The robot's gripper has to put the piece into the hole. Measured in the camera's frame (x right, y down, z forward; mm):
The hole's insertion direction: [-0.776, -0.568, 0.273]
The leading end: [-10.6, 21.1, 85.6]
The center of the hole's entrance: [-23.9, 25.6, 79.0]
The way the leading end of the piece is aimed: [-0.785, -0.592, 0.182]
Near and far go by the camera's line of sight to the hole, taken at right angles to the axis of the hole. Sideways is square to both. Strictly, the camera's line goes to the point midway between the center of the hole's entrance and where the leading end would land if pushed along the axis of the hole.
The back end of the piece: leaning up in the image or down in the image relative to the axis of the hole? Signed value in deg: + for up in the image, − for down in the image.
+1.1
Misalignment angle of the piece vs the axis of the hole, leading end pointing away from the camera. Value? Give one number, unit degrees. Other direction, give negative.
-5.3
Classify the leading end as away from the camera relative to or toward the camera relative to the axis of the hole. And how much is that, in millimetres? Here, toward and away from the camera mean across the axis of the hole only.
away, 4.0 mm
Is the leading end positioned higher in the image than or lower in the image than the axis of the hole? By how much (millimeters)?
higher, 13.7 mm
